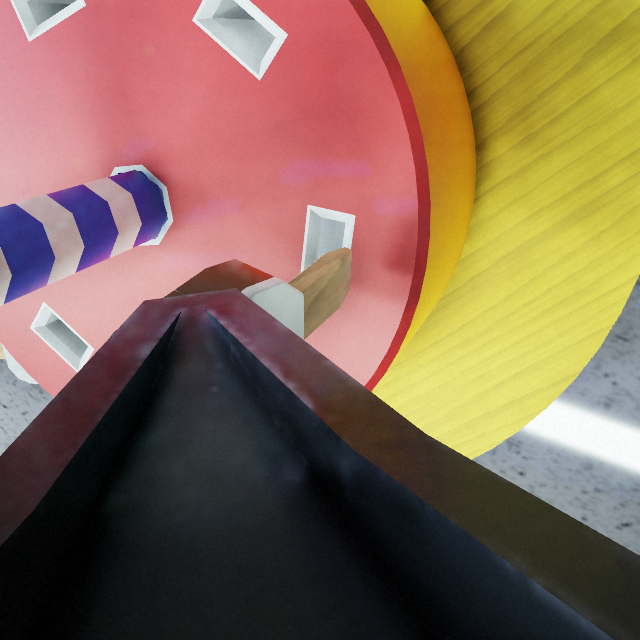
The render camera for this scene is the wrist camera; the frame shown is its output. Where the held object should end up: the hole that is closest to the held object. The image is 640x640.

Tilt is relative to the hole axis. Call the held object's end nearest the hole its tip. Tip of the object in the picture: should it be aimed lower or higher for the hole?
lower
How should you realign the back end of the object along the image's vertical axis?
Tilt it up
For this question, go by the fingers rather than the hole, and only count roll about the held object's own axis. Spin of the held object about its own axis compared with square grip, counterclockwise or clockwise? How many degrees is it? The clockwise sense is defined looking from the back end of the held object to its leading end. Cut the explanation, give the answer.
2 degrees clockwise
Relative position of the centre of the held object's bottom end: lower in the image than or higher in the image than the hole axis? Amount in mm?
0.0 mm
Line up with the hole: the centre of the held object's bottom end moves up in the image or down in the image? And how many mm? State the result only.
0.0 mm
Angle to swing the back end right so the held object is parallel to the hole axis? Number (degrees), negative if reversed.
14
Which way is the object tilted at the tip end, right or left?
Right
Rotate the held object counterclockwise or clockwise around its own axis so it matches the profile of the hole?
Counterclockwise
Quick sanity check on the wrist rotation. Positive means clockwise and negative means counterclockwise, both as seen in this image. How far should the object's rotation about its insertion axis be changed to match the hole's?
-3°
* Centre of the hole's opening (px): x=326, y=252
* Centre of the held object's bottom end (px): x=347, y=268
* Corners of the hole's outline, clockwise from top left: x=313, y=212, x=348, y=220, x=338, y=291, x=305, y=282
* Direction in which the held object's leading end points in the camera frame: [0.58, -0.52, 0.62]
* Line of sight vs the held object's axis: 47 degrees
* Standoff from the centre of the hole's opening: 6.2 mm
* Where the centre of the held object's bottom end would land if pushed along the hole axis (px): x=361, y=257
